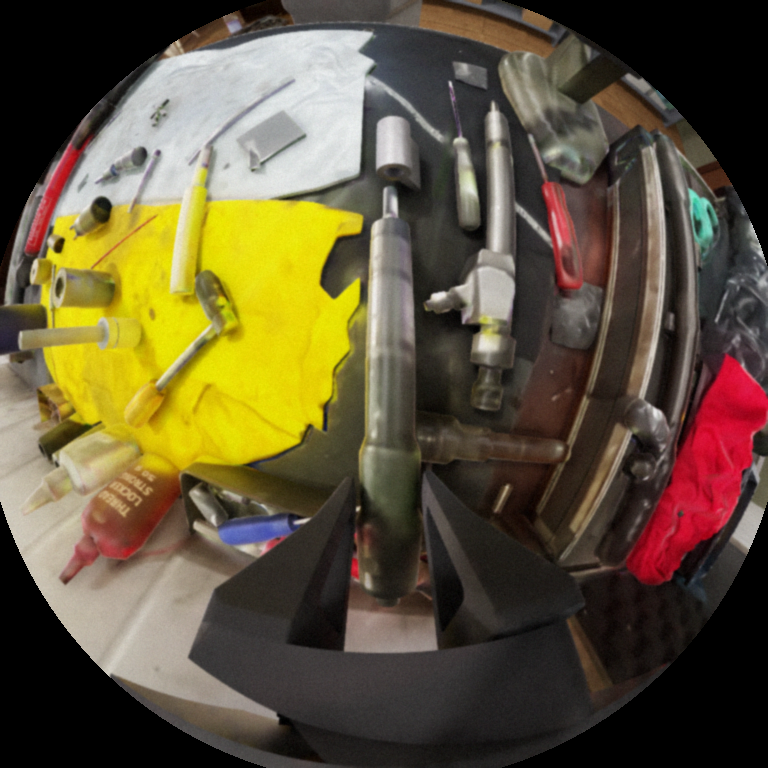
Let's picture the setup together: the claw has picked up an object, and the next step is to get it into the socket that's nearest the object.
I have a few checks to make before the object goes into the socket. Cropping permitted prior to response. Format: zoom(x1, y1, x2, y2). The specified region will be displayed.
zoom(330, 140, 430, 240)
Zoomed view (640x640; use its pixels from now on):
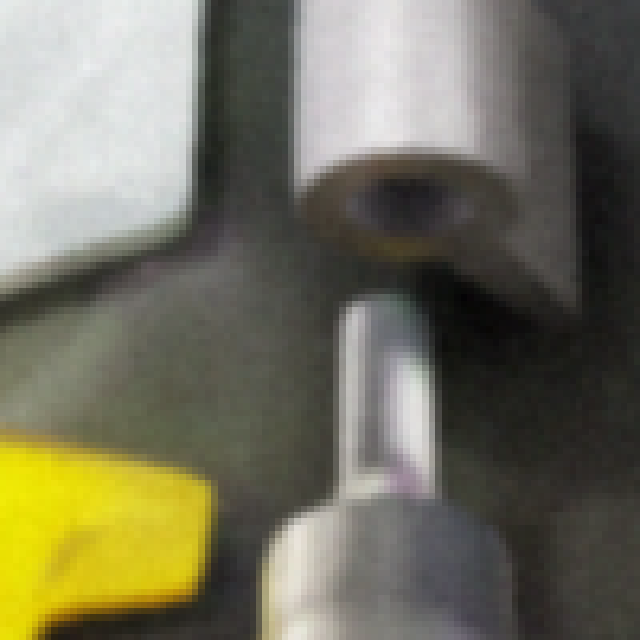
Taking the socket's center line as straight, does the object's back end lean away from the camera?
no
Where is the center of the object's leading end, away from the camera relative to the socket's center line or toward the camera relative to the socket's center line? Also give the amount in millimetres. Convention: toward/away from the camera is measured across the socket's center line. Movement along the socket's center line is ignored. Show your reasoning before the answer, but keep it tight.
Leading end at [386, 318], socket at [409, 208]
Gap along the axis ≈ 10.1 mm
Pushed straight in, it lands at [385, 225]
Its miss has a component of 17.3 px away from the camera
Scale that way ≈ 5.72 px/mm
Offset = 17.3 / 5.72 = 3.0 mm
So: away, 3.0 mm
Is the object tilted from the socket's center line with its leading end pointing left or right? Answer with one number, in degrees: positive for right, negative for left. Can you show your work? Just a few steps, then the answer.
Leading end at [386, 318]
30 mm back along its center line: [388, 582]
If it were straight, that would be at [386, 628]
The difference has a component of 2.3 px right
At about 12.69 px/mm, that's 2.3 / 12.69 = 0.2 mm
Its back end leans asin(0.2 / 30) = 0° that way
So: 0
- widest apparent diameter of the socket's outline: 125 px
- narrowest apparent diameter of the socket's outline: 61 px
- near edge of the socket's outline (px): [410, 176]
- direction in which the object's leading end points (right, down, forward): [0.00, -1.00, 0.08]
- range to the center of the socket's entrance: 16.5 cm
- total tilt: 16 deg
